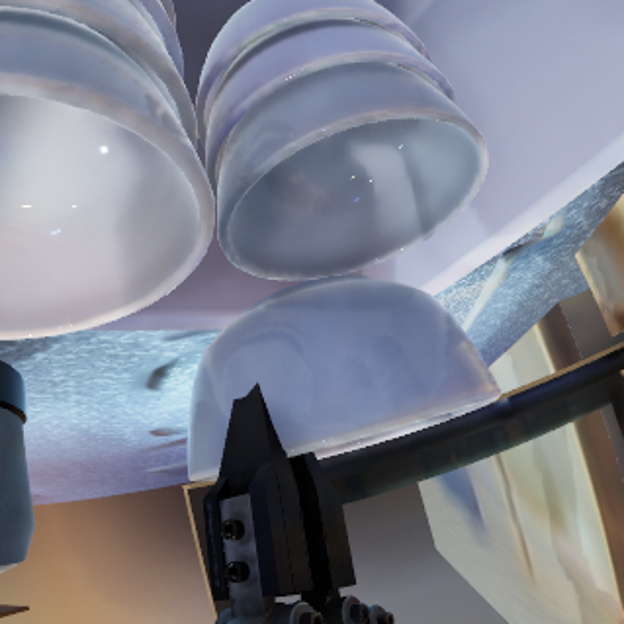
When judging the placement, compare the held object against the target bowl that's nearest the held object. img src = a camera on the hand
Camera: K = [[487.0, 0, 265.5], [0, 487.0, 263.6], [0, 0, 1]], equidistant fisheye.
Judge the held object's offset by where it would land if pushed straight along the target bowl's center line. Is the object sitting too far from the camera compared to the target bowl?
Yes
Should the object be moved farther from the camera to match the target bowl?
No
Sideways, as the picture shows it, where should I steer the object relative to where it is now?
Further right
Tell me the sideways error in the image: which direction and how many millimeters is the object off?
Left, 30.4 mm
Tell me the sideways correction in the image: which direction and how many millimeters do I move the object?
Right, 30.4 mm
